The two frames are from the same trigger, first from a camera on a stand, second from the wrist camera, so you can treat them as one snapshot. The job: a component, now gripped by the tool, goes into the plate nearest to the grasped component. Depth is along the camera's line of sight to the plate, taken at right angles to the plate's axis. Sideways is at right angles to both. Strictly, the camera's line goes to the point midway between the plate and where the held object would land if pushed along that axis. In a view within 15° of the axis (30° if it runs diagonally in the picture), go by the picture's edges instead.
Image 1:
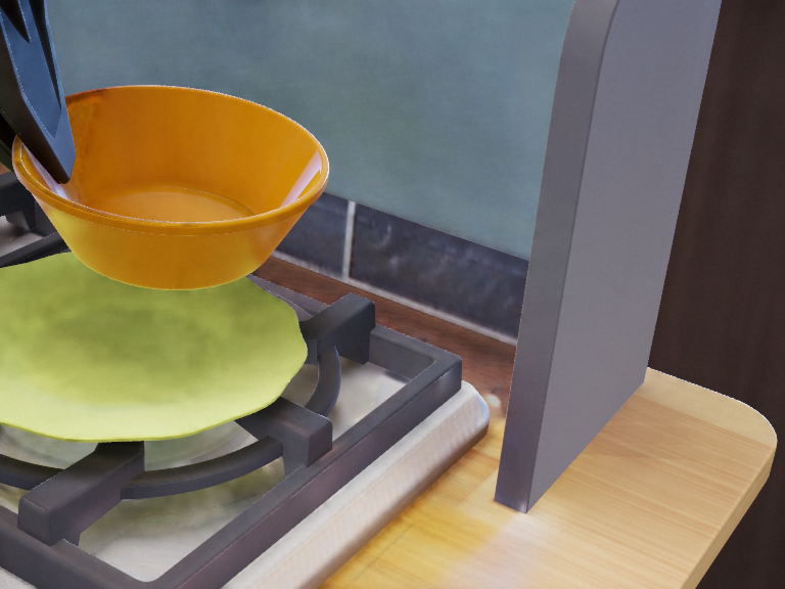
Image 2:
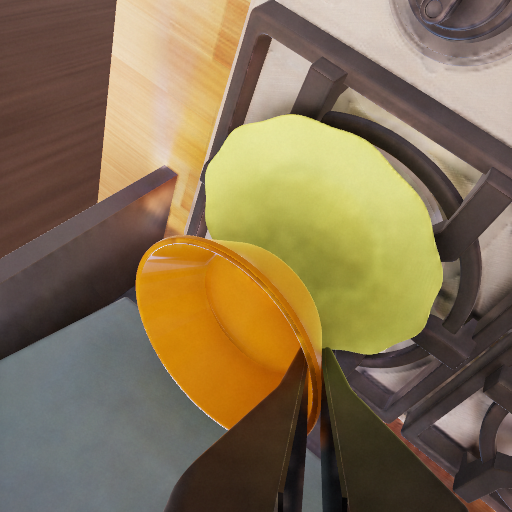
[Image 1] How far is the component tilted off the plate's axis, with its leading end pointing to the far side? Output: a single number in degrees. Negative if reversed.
3
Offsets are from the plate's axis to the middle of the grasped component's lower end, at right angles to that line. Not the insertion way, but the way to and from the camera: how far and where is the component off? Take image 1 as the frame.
12.6 mm too far from the camera
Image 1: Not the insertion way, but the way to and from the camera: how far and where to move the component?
12.6 mm closer to the camera
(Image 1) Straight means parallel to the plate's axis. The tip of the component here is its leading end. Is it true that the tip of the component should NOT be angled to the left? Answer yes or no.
yes
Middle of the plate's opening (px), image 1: [131, 333]
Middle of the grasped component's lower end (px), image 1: [169, 240]
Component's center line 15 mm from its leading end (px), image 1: [172, 189]
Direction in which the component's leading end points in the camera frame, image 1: [-0.12, 0.85, 0.51]
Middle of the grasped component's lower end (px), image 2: [262, 307]
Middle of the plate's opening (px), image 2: [303, 251]
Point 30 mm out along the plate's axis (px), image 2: [259, 293]
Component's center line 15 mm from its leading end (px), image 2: [237, 328]
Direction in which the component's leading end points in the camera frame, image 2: [0.60, -0.44, 0.67]
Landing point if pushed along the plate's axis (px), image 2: [290, 278]
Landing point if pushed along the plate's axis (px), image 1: [170, 309]
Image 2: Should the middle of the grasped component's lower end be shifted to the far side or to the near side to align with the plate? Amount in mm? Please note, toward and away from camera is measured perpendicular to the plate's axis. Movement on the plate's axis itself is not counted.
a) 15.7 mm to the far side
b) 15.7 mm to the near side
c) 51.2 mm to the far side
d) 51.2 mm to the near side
b
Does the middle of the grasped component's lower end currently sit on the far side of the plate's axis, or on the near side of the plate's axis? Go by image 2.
Far side
